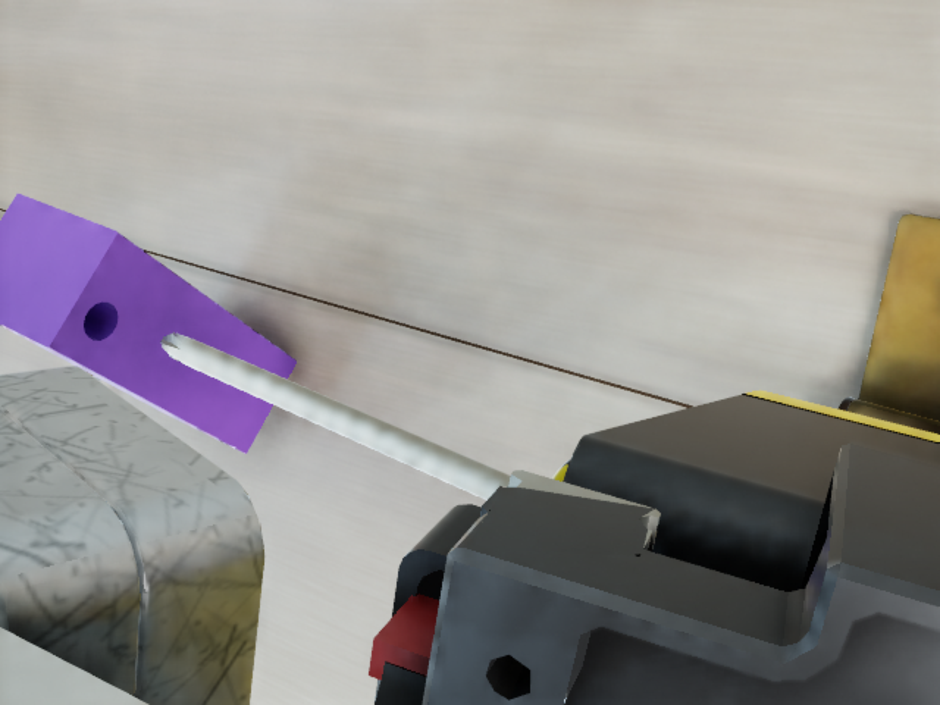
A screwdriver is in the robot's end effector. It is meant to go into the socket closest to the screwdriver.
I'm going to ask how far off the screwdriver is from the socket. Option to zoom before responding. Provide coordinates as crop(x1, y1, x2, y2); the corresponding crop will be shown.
crop(0, 210, 240, 450)
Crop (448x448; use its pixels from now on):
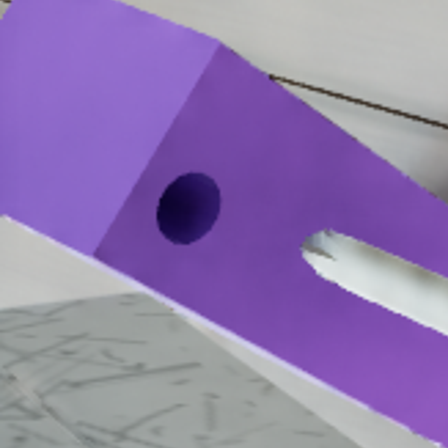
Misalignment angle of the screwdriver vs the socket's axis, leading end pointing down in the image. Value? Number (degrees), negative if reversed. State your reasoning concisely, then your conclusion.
Leading end at (305, 244)
10 mm back along its center line: (369, 272)
If it were straight, that would be at (369, 272)
The difference has a component of 0.5 px up in the image
At about 9.72 px/mm, that's 0.5 / 9.72 = 0.1 mm
Its tail end leans asin(0.1 / 10) = 1° that way, so its leading end points down in the image
Answer: +1
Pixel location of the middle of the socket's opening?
(189, 208)
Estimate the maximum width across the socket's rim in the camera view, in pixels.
76 px
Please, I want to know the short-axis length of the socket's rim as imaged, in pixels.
60 px
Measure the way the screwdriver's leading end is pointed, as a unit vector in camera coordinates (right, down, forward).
[-0.81, -0.30, 0.51]
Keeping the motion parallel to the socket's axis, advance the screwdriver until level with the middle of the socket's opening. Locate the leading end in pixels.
(209, 200)
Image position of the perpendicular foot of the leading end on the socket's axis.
(285, 252)
